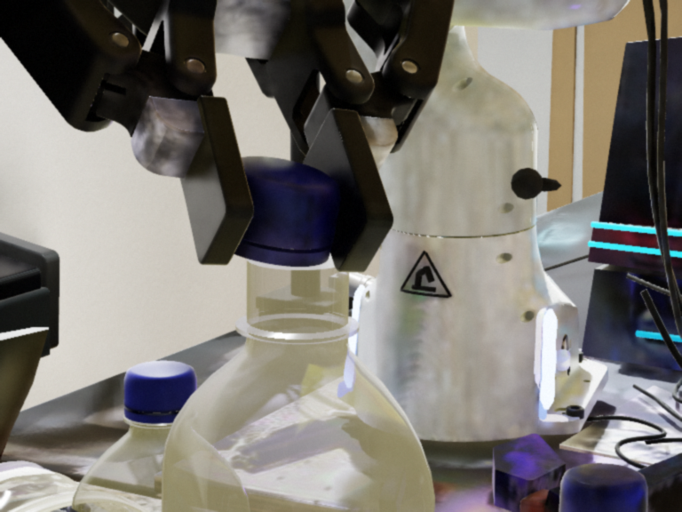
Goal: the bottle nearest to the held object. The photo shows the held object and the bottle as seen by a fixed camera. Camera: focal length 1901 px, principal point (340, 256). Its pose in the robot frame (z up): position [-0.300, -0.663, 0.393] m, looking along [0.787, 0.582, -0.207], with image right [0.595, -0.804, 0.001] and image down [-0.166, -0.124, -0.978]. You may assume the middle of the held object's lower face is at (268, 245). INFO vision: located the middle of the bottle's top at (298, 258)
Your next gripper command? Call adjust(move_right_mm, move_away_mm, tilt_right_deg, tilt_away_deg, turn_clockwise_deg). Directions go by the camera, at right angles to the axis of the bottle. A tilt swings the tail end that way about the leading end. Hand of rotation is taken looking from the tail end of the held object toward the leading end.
adjust(7.4, 8.2, -11, 5, 0)
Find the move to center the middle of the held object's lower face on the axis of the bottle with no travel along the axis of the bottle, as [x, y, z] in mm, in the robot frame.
[11.0, -0.7, 0.0]
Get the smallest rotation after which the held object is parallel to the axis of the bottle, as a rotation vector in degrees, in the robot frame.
[-12, -3, 0]
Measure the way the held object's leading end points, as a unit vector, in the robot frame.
[-0.05, 0.20, -0.98]
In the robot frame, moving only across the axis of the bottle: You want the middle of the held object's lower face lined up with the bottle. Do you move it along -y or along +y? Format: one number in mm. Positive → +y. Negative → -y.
-0.7
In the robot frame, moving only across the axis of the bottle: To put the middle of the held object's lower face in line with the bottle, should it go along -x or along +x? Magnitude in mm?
+x, 11.0 mm
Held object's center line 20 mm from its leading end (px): (283, 168)
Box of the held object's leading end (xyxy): [207, 225, 329, 267]
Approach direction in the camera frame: [0.00, 0.98, 0.21]
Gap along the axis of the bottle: 5.0 mm
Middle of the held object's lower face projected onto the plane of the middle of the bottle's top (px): (268, 265)
